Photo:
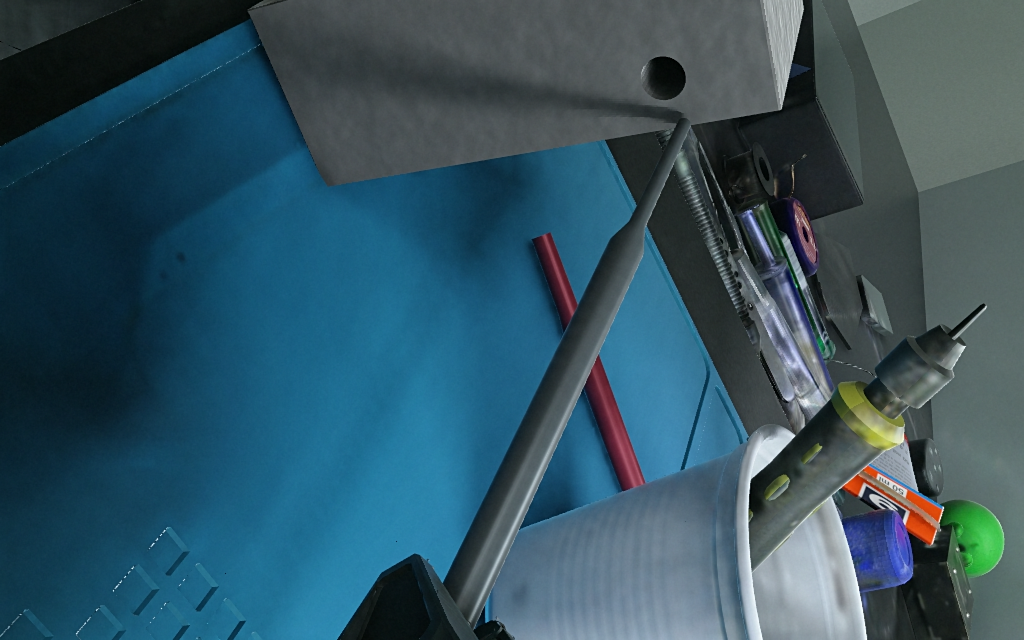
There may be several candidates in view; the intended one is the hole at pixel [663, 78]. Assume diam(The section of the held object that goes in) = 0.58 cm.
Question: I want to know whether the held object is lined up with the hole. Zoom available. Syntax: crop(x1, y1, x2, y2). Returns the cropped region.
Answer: crop(570, 20, 790, 240)
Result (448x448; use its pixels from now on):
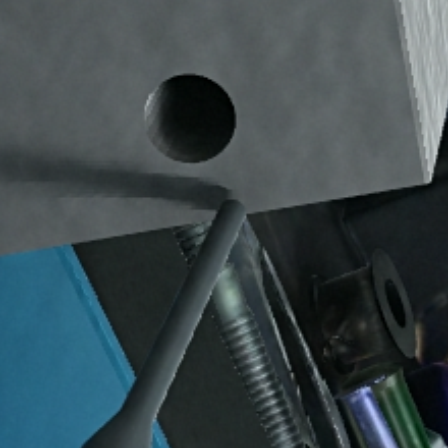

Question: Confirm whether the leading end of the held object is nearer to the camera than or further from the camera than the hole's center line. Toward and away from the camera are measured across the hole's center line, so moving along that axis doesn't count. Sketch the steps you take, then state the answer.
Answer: Leading end at [233, 210], hole at [189, 119]
Gap along the axis ≈ 1.7 mm
Pushed straight in, it lands at [236, 202]
Its miss has a component of 57.9 px further from the camera
Scale that way ≈ 10.87 px/mm
Offset = 57.9 / 10.87 = 5.3 mm
So: further

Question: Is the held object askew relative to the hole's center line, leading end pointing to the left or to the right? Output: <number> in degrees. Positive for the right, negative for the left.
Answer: 1

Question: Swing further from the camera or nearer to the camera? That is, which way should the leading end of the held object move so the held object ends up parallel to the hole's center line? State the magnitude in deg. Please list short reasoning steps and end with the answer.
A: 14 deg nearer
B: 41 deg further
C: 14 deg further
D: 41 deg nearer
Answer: If it were straight, the held object would be seen about 25° from end-on
It's seen about 39° from end-on
Its tail end leans 39 - 25 = 14° further from the camera, so its leading end points nearer to the camera
So: C

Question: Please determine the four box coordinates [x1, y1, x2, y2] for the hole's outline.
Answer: [144, 74, 235, 163]

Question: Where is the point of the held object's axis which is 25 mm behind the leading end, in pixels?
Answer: [146, 396]

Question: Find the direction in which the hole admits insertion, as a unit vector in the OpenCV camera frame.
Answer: [0.31, -0.56, 0.77]
